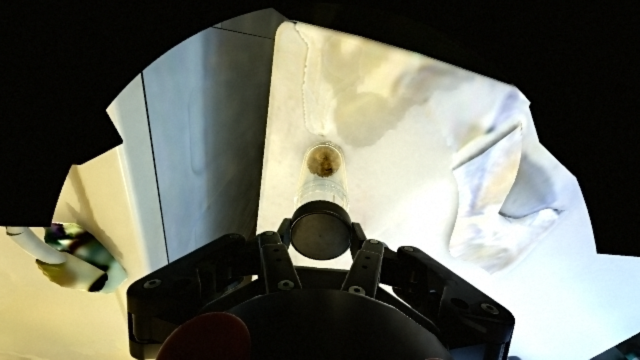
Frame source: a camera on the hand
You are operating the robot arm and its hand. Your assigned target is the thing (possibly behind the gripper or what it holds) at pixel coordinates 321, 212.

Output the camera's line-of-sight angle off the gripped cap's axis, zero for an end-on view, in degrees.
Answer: 38 degrees

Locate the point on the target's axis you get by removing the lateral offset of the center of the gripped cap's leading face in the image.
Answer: (320, 214)

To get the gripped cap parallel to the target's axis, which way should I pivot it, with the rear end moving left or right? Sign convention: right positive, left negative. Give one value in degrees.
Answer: 0

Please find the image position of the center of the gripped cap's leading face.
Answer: (321, 225)

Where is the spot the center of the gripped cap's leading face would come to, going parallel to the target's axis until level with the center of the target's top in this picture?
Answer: (321, 223)

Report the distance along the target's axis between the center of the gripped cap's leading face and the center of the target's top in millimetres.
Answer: 2.6 mm

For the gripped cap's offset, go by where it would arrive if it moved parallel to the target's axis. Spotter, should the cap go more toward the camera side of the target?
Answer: Yes

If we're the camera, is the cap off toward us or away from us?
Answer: away from us

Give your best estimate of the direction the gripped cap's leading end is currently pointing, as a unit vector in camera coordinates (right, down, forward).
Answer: [0.04, -0.45, 0.89]

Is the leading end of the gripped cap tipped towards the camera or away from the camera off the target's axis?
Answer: away
